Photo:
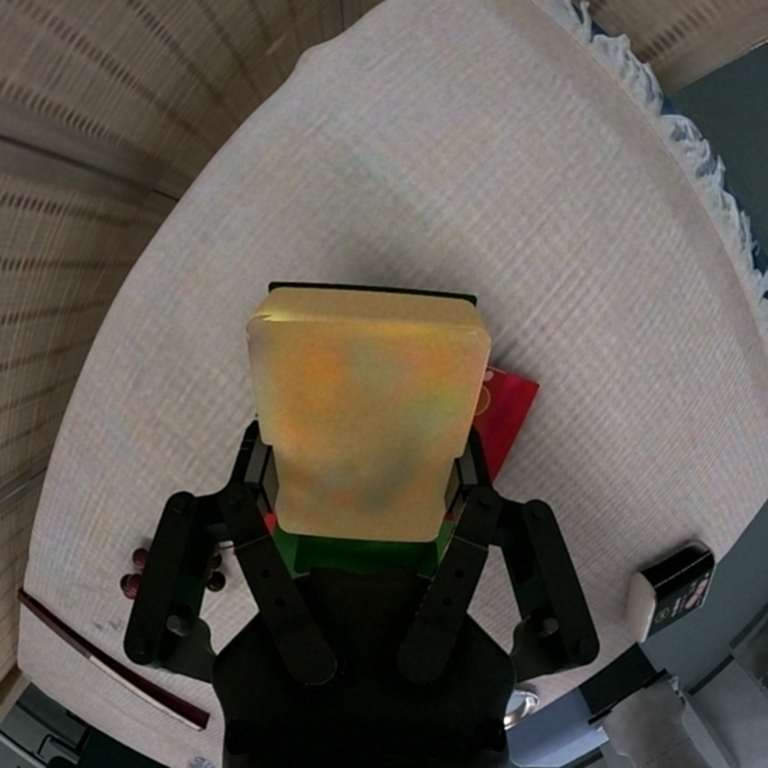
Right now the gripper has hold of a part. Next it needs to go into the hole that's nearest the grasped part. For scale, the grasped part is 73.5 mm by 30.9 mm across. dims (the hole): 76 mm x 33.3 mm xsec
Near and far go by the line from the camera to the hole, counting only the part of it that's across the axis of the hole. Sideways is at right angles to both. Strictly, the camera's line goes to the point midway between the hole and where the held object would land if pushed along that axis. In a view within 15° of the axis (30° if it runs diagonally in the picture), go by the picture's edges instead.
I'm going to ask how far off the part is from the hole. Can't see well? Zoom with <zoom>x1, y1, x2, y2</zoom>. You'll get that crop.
<zoom>150, 270, 570, 690</zoom>
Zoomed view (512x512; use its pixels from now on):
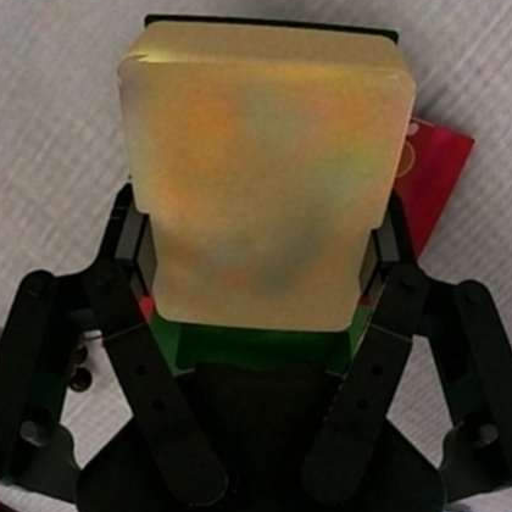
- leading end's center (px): [255, 298]
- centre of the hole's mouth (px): [269, 351]
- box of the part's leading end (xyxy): [164, 264, 344, 333]
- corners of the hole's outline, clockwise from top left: [185, 301], [349, 332], [355, 396], [174, 368]
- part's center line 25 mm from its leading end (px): [257, 258]
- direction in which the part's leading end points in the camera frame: [-0.07, 0.83, 0.56]
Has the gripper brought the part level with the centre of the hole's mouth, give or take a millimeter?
no
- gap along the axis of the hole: 20 mm
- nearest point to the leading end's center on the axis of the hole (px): [284, 328]
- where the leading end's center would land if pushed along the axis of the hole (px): [243, 323]
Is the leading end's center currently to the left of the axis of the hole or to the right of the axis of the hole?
left
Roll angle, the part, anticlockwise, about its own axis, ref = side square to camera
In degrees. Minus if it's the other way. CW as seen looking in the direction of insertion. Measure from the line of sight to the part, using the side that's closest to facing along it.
-1
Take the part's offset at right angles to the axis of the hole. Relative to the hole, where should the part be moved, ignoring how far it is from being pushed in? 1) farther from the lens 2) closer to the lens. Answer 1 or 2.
2
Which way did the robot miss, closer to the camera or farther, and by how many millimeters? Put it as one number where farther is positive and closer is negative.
+6 mm
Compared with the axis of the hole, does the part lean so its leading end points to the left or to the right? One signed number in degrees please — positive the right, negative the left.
+13
